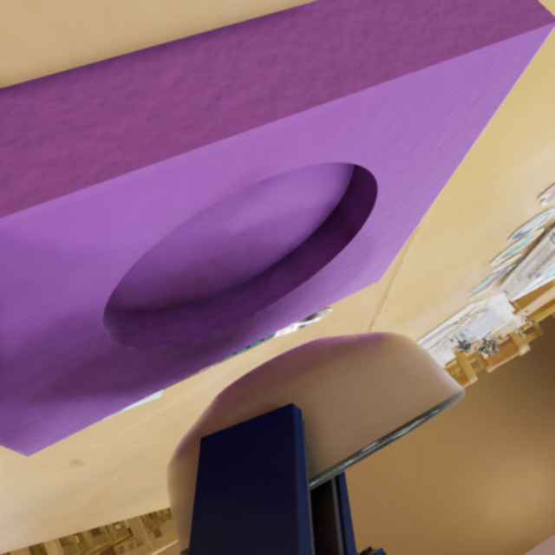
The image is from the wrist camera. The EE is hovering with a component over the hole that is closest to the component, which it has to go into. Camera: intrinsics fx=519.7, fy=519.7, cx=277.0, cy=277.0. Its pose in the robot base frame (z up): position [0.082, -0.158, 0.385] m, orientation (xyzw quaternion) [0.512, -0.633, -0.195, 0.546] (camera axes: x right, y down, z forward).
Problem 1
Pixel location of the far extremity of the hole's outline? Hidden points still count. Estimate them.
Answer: (268, 306)

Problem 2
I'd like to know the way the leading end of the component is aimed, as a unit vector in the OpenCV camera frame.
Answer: [-0.47, -0.82, 0.33]

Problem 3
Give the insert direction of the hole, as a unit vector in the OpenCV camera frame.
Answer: [-0.49, -0.81, 0.33]

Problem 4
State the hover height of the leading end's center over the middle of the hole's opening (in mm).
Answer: 25

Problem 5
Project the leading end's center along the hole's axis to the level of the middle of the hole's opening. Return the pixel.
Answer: (238, 309)

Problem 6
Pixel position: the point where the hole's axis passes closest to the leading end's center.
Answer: (293, 340)

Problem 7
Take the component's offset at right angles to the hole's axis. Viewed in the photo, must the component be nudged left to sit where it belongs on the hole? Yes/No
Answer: No

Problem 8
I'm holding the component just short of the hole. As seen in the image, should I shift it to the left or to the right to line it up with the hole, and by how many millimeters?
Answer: To the right, 10 mm

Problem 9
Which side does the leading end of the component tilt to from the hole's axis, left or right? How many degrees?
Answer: 1° right

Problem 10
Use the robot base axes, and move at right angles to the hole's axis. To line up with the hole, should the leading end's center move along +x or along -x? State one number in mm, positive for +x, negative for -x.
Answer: 30

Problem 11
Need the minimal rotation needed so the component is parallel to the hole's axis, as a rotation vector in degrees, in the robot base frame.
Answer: [1, 0, 0]

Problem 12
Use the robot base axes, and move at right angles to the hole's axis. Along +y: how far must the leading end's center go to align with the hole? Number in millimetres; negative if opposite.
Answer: -2

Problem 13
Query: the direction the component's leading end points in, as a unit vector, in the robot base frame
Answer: [0.00, -0.03, -1.00]

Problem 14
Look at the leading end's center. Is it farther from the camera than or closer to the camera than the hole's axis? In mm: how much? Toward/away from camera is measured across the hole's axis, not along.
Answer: 28 mm farther
